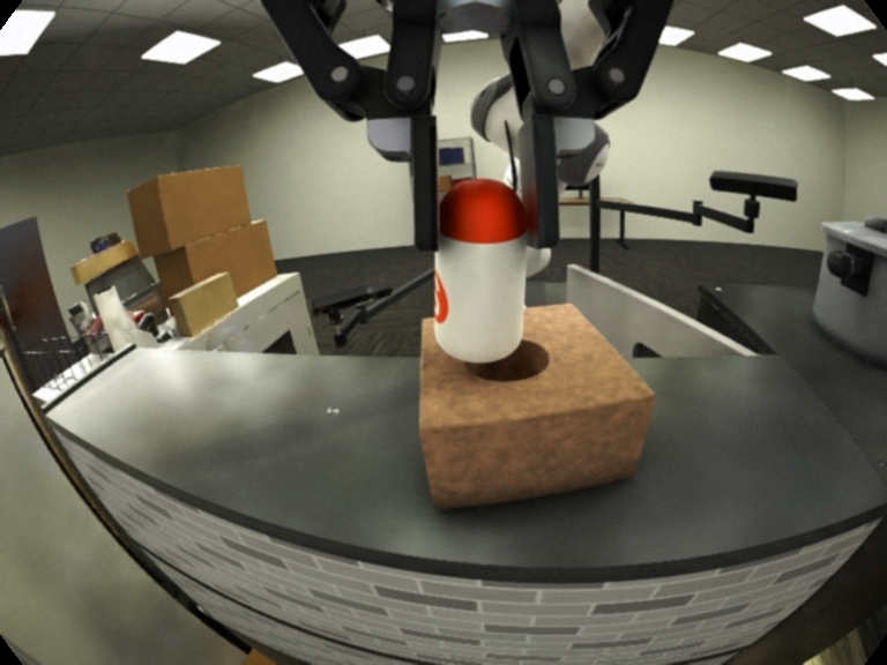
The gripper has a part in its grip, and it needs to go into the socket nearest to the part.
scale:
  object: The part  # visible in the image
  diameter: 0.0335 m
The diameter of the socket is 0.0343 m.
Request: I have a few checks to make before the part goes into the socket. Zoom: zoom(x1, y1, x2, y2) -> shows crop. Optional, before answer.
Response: zoom(340, 150, 640, 450)
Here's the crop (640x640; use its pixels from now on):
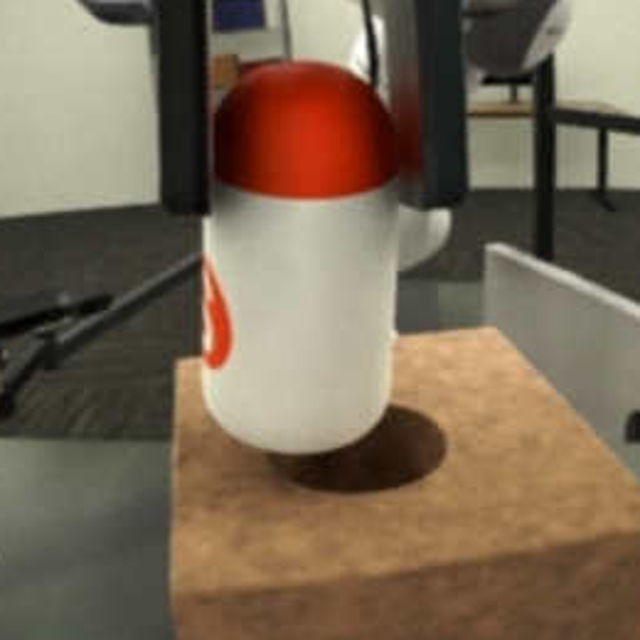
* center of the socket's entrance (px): [355, 443]
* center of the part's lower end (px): [296, 396]
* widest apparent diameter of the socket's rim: 185 px
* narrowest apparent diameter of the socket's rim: 92 px
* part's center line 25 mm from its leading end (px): [299, 279]
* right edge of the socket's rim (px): [446, 438]
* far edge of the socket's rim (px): [350, 401]
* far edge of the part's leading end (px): [297, 343]
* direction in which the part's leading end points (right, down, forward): [0.03, 0.77, 0.64]
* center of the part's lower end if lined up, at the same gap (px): [354, 397]
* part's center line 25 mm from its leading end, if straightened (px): [286, 263]
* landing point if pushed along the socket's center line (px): [298, 441]
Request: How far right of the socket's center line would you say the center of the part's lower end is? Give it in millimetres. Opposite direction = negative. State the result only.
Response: -10
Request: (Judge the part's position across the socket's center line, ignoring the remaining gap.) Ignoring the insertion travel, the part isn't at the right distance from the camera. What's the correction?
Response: Bring it closer to the camera.
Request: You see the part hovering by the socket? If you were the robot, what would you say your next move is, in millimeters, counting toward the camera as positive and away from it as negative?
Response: +2 mm
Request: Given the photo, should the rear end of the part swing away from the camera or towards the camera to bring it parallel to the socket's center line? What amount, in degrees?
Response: 14.5 degrees away
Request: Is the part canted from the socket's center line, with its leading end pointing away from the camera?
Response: yes
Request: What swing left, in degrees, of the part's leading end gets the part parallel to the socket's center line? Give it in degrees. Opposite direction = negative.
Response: -5.0
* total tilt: 15.3 degrees
